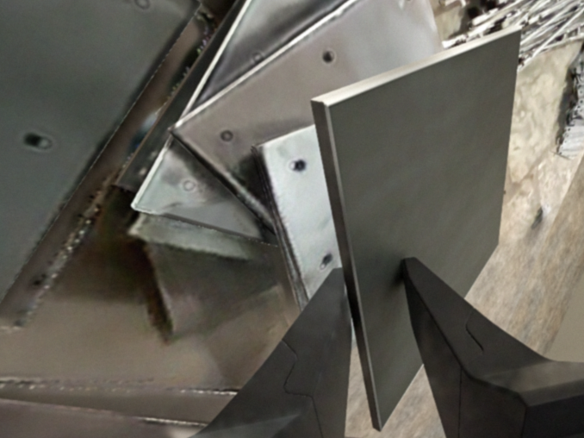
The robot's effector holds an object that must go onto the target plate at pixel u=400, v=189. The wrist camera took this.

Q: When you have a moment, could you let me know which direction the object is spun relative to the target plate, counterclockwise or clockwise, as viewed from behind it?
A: Clockwise

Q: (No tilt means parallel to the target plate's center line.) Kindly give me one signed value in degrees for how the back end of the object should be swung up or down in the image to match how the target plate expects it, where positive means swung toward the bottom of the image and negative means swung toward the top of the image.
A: +5°

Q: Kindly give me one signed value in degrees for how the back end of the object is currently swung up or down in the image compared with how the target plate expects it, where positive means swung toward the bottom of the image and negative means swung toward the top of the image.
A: -5°

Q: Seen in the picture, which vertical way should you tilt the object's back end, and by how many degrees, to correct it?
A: Down, 5°

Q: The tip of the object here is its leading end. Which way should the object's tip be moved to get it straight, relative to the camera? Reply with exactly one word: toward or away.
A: away

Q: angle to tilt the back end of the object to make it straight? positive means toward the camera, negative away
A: +11°

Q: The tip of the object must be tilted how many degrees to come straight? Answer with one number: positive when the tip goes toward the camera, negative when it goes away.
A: -11°

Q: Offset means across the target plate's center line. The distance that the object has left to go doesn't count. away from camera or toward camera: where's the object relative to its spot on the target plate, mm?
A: toward camera, 15.8 mm
